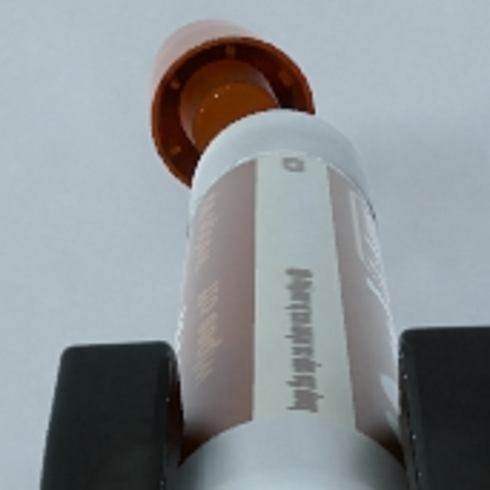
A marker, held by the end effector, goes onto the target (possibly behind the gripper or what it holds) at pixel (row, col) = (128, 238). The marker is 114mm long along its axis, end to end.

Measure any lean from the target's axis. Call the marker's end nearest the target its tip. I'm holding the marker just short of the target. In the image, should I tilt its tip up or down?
Down
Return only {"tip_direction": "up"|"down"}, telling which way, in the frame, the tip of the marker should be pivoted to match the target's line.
{"tip_direction": "down"}
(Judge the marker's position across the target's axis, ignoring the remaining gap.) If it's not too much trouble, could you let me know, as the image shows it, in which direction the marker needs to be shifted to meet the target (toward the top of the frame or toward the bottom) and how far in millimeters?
Toward the top of the frame, 2.3 mm
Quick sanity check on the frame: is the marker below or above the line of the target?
Below
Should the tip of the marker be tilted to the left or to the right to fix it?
The tip should be tilted to the left.
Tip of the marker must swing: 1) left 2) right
1
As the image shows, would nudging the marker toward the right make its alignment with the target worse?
Yes
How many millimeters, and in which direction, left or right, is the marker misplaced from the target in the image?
1.7 mm, right
